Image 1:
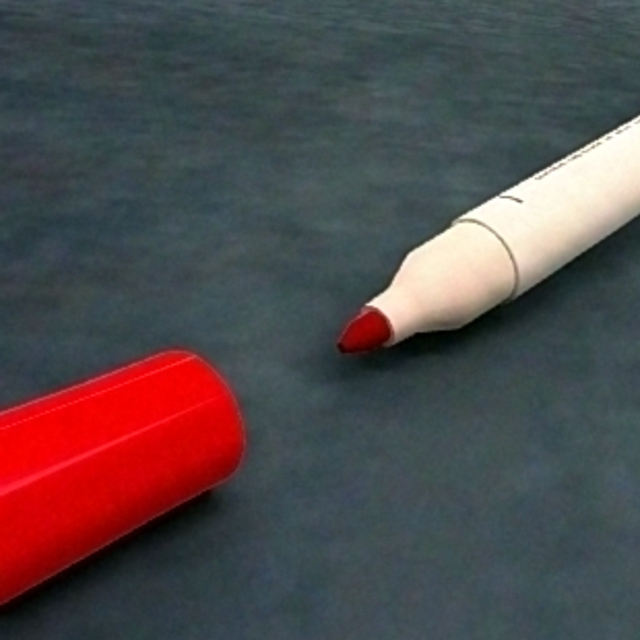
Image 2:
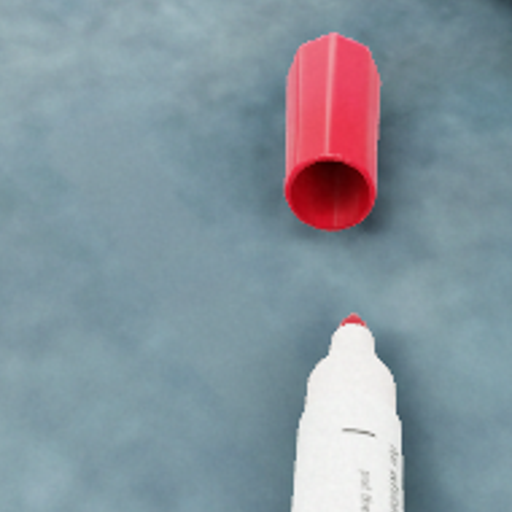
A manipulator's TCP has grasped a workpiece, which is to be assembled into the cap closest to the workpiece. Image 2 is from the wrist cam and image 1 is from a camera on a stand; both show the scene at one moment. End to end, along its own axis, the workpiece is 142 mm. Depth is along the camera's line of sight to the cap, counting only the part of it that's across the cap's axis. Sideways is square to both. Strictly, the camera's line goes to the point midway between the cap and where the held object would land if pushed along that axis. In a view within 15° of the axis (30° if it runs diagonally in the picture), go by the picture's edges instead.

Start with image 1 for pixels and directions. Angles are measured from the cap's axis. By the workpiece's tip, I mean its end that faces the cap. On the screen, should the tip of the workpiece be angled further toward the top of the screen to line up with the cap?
Yes
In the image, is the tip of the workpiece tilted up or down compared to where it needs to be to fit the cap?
down
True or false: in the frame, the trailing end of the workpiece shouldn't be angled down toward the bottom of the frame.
False
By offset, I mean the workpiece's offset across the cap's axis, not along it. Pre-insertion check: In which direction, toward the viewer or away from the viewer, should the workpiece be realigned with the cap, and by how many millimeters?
Toward the viewer, 5.4 mm
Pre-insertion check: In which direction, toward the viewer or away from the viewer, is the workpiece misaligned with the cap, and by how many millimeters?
Away from the viewer, 5.4 mm
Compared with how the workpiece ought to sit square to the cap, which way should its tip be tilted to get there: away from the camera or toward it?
Toward it
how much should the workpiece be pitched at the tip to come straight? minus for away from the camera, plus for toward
+7°
